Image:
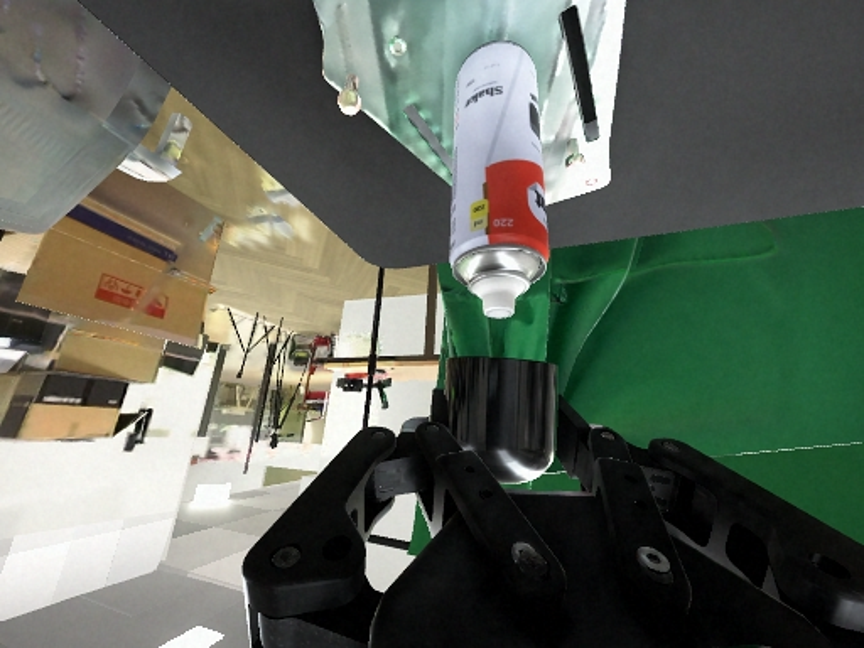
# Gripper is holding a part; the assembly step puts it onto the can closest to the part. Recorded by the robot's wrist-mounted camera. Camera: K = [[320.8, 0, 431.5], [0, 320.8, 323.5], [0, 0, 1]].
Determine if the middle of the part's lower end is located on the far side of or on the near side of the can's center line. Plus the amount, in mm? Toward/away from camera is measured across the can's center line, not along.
Can't tell exactly from this view: somewhere between 4 mm to the near side and 7 mm to the far side. I'd look again from closer, or from another side.

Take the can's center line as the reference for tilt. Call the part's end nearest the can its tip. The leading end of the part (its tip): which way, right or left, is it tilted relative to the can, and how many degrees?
Right, 3°

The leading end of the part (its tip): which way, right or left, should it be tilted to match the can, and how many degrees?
Left, 3°

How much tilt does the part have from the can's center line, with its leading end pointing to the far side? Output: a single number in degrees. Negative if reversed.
-6

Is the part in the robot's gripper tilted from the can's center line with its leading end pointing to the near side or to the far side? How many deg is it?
near side, 6°
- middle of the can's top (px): (498, 313)
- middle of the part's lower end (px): (500, 362)
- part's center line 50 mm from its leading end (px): (496, 470)
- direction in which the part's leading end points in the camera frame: [0.08, -0.98, 0.19]
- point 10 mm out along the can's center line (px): (499, 332)
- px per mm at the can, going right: 2.0
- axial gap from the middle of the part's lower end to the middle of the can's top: 26 mm
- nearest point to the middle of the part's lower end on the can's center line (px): (499, 362)
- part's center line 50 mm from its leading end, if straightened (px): (502, 473)
